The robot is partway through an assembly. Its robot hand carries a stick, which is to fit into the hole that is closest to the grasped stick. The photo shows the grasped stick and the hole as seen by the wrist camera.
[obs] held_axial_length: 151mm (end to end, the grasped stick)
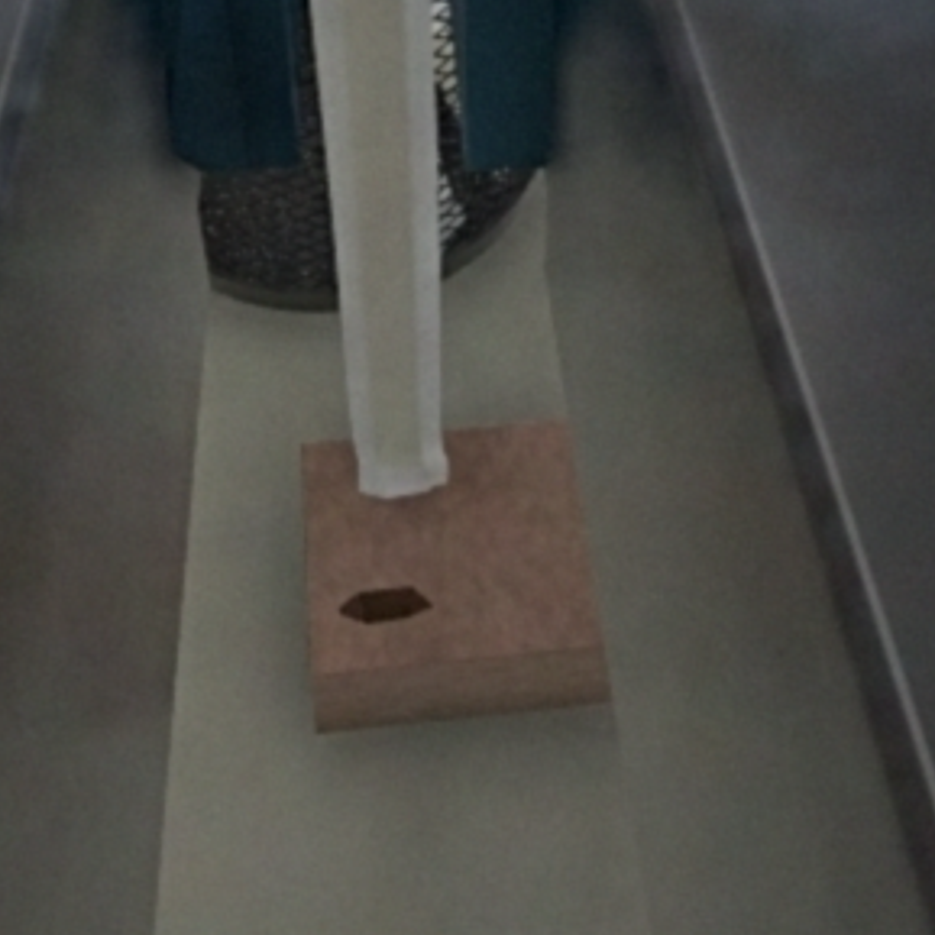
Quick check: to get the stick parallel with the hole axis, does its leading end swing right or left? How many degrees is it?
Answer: Left, 1°

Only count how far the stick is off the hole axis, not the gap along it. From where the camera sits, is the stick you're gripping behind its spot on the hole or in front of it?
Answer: Behind

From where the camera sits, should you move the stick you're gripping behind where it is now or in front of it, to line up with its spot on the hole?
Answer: In front

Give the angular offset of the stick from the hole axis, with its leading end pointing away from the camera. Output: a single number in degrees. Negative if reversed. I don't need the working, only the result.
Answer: 0

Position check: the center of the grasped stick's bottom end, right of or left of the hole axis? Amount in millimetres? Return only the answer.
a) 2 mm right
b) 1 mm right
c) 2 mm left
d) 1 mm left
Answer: a
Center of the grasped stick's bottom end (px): (402, 486)
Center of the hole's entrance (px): (385, 605)
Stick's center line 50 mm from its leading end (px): (389, 238)
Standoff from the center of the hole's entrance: 17 mm
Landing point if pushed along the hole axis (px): (404, 554)
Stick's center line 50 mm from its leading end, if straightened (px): (397, 235)
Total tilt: 1°
